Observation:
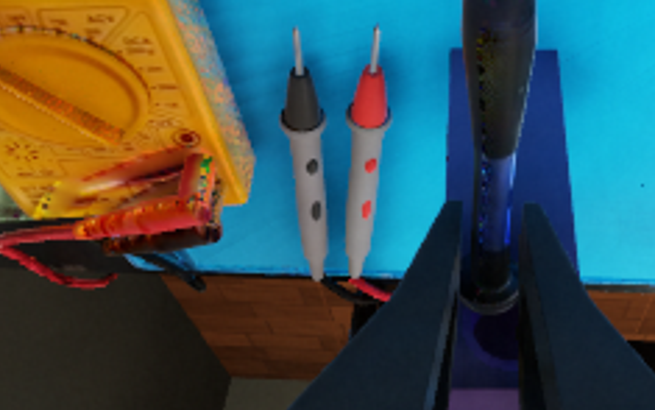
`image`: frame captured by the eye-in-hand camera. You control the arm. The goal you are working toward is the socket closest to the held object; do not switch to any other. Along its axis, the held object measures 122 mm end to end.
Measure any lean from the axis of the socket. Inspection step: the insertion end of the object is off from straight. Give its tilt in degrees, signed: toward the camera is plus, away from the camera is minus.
10.8°
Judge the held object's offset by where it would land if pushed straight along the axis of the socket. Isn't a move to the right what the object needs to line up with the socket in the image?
Yes
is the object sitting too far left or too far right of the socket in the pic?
too far left
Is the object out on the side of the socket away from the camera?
Yes
